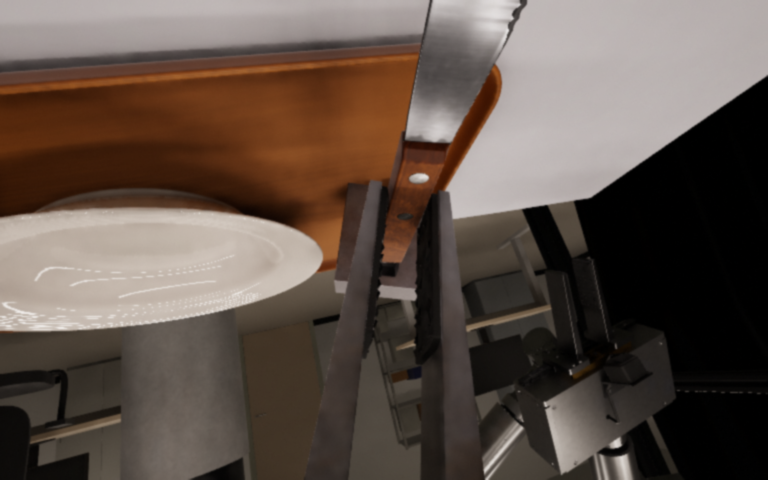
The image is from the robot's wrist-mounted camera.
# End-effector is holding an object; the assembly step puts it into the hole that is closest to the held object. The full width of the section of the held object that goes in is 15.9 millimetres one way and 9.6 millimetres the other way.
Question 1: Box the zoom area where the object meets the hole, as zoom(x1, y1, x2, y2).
zoom(310, 180, 430, 300)
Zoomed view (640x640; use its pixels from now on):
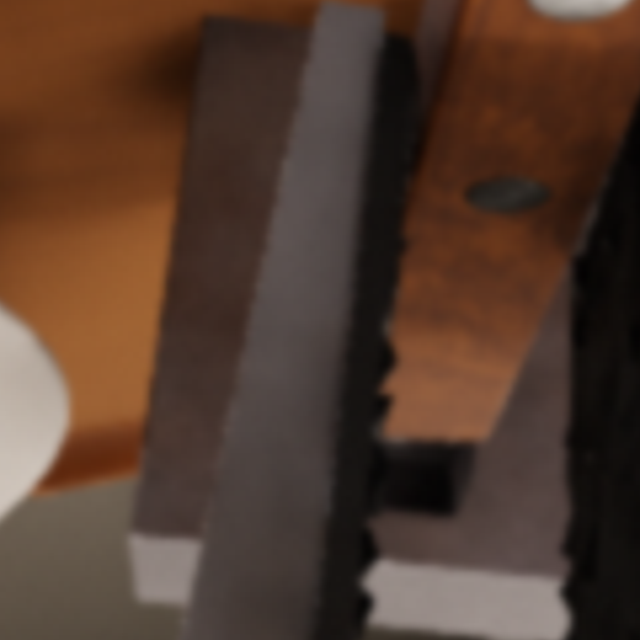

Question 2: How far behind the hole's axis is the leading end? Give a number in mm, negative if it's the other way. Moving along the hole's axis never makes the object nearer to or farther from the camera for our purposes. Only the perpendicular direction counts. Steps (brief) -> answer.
Leading end at (420, 396), hole at (393, 456)
Gap along the axis ≈ 28.5 mm
Pushed straight in, it lands at (391, 477)
Its miss has a component of 20.0 px toward the viewer
Scale that way ≈ 8.36 px/mm
Offset = 20.0 / 8.36 = 2.4 mm
Final answer: -2.4

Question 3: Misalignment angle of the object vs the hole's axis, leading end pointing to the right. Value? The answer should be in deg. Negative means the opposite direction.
0

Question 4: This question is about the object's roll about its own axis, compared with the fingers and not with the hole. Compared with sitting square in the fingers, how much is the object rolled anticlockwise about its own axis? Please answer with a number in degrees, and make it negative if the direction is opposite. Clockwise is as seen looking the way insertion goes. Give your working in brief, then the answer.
Across its leading end, its midline runs from (344, 393) to (496, 398)
Square in the fingers, that would run from (344, 386) to (495, 406)
So it's rolled about 6° anticlockwise
Final answer: 6

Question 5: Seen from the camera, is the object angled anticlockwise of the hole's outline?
Yes

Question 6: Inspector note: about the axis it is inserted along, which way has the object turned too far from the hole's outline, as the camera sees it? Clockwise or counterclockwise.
counterclockwise

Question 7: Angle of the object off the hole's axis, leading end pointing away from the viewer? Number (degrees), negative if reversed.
2

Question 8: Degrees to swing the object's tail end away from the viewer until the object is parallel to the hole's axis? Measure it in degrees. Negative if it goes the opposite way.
2
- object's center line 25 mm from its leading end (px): (449, 309)
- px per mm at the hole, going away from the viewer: 8.3
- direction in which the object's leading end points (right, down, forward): [-0.09, 0.34, 0.94]
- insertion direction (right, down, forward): [-0.10, 0.36, 0.93]
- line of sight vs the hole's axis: 18°
